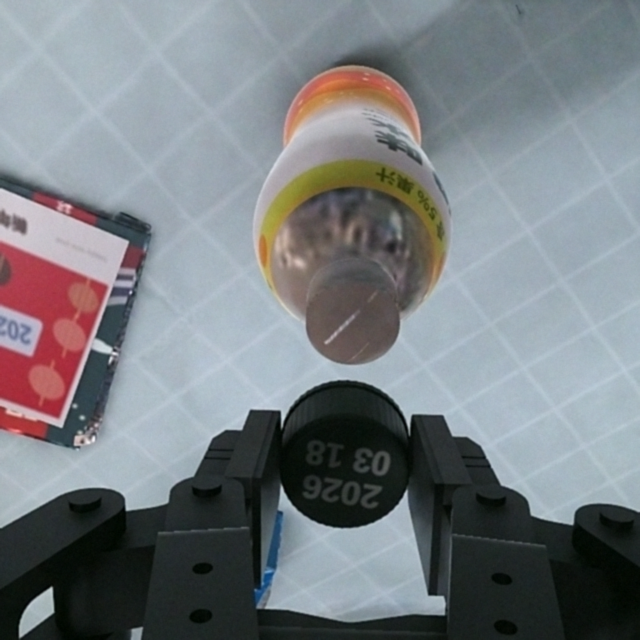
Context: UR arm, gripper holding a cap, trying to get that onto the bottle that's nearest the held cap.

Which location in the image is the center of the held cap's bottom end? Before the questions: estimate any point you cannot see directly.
(344, 437)

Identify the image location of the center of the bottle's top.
(352, 325)

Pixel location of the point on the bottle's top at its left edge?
(305, 326)

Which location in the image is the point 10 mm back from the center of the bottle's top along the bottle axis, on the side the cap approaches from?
(353, 345)

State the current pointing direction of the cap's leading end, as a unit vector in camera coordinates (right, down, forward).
[0.04, -0.32, 0.95]

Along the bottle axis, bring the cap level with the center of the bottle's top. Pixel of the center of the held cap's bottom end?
(345, 372)

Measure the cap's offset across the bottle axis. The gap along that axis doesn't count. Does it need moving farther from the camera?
No.

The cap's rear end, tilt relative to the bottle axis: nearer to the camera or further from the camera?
Nearer

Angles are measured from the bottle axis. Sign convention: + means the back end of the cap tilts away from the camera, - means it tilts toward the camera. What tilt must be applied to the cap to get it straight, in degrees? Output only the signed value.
+11

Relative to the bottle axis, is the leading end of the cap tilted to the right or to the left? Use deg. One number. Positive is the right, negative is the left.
0
